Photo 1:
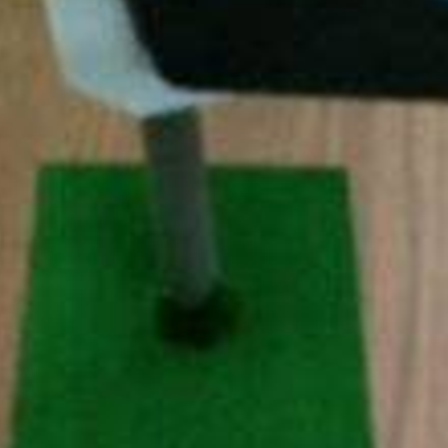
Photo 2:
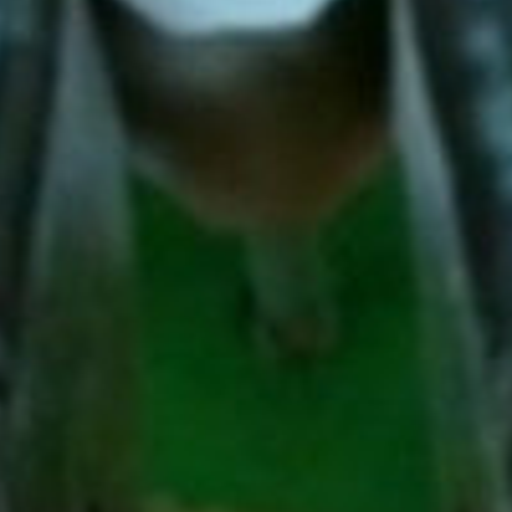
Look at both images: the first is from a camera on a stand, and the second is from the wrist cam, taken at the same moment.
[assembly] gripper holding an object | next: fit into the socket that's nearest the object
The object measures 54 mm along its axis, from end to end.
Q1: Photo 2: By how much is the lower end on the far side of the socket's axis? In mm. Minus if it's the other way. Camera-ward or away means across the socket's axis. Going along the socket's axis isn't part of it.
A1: -0.3
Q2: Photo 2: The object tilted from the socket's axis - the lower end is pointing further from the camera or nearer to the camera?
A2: Nearer
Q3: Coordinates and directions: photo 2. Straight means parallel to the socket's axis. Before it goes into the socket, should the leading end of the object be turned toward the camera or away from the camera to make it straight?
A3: away
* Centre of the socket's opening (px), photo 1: [188, 309]
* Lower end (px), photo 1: [191, 299]
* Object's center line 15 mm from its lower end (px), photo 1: [178, 189]
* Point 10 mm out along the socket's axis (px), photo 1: [186, 237]
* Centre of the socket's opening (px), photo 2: [294, 317]
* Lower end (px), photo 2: [294, 316]
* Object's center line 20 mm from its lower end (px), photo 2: [276, 197]
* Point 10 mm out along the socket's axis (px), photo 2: [286, 271]
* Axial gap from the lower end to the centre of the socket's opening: 1.2 mm
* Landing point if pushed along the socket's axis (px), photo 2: [295, 321]
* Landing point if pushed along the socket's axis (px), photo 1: [191, 308]
